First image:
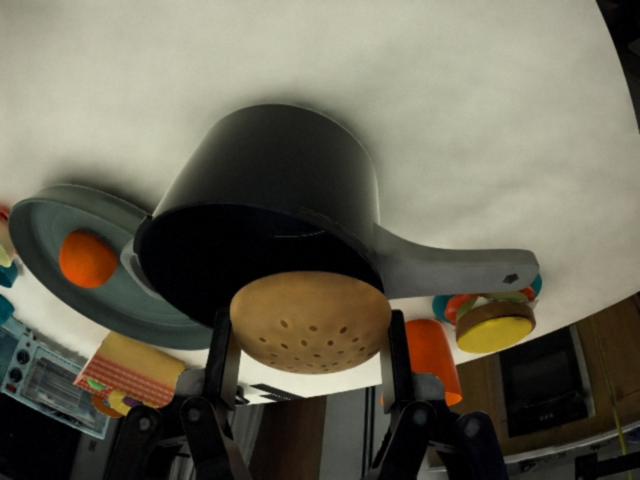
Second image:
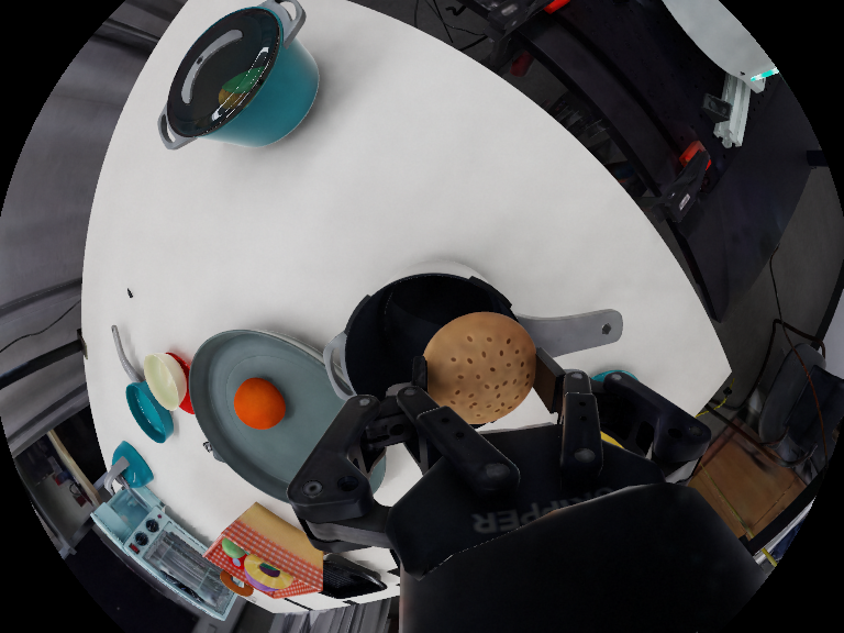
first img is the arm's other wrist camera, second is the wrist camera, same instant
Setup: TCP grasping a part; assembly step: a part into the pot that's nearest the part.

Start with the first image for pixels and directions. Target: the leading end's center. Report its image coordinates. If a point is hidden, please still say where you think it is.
(310, 316)
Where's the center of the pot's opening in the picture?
(255, 294)
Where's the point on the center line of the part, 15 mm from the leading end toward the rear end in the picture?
(308, 349)
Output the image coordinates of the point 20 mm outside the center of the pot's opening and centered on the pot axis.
(246, 334)
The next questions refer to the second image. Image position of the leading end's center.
(478, 368)
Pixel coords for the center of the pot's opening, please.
(434, 365)
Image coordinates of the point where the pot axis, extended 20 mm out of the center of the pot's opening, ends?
(432, 382)
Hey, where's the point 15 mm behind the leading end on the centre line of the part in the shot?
(483, 381)
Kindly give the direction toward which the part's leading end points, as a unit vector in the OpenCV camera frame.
[0.02, -0.30, 0.95]
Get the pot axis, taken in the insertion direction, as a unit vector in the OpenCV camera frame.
[0.09, -0.31, 0.95]
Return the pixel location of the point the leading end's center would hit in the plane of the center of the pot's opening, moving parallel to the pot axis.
(477, 360)
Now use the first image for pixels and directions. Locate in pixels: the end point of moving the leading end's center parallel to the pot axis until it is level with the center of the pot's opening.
(313, 296)
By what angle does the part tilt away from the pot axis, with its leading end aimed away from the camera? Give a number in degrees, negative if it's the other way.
+1
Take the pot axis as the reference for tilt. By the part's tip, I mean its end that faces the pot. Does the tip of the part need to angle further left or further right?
Further right
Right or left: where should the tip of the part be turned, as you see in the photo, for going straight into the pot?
right
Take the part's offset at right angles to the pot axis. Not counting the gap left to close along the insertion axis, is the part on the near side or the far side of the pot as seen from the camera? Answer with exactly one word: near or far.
near
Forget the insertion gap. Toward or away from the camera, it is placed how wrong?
Too much toward the camera
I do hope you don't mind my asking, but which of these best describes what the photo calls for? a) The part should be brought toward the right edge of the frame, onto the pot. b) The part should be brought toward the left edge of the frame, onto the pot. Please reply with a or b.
b
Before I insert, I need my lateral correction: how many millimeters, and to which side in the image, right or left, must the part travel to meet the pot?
25 mm, left
